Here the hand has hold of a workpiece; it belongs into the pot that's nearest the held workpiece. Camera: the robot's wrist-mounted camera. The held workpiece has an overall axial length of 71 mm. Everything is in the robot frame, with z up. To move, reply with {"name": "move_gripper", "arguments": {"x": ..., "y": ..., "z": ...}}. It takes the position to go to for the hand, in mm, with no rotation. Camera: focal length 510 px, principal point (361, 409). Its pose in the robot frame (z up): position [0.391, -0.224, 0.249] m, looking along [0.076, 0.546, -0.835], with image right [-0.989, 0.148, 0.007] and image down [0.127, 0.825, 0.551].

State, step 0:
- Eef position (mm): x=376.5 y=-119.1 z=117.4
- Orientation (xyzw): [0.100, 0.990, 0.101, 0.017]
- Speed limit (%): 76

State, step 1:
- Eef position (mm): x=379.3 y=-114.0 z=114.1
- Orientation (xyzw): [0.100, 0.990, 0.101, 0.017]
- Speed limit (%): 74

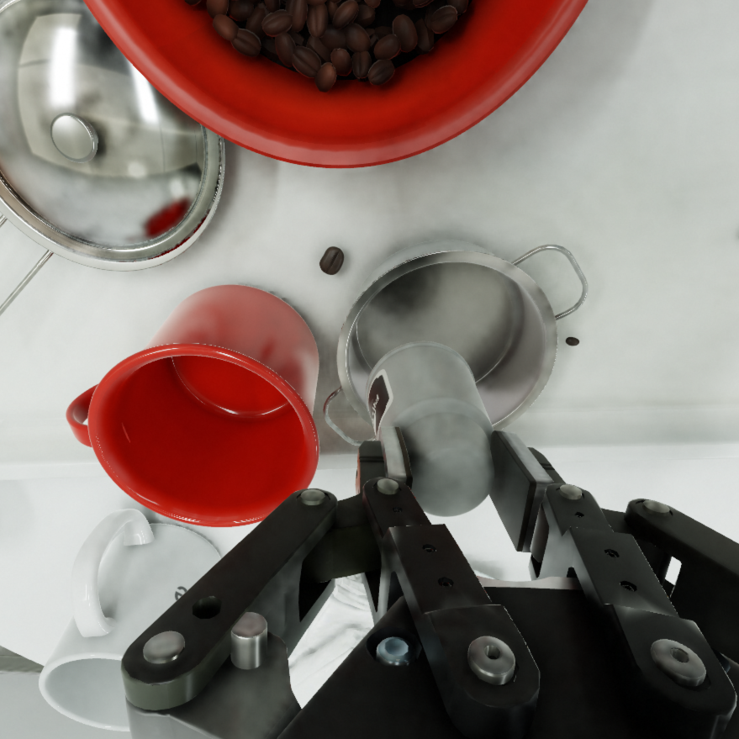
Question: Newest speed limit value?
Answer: 74%
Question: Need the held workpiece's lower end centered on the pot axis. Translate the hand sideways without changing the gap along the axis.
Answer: {"name": "move_gripper", "arguments": {"x": 365.3, "y": -118.8, "z": 114.1}}
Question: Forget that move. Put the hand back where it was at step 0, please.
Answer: {"name": "move_gripper", "arguments": {"x": 376.5, "y": -119.1, "z": 117.4}}
